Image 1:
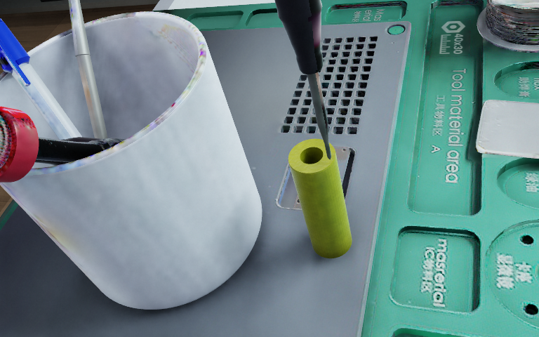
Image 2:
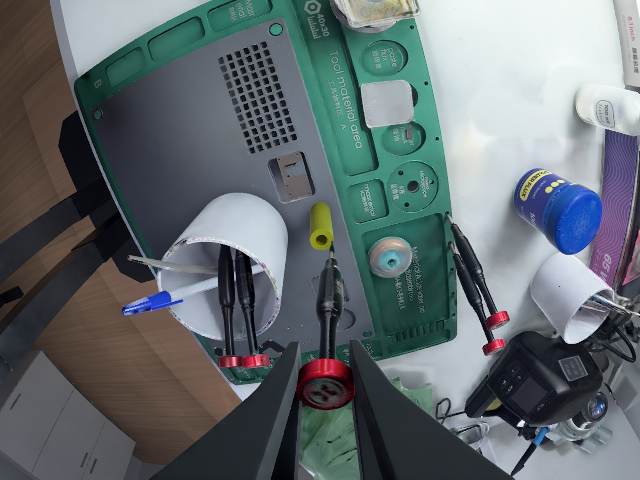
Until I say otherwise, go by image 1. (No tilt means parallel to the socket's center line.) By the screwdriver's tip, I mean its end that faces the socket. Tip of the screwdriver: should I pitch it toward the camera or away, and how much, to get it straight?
Away, 7°
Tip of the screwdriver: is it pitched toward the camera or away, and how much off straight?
Toward, 7°
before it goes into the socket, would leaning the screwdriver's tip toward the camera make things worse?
yes
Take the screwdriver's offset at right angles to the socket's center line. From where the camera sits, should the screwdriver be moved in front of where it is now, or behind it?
behind
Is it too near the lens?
Yes
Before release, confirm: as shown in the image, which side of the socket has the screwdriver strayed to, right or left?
Right
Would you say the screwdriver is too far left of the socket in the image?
No
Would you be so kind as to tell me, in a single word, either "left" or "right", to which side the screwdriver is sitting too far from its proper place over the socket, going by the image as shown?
right
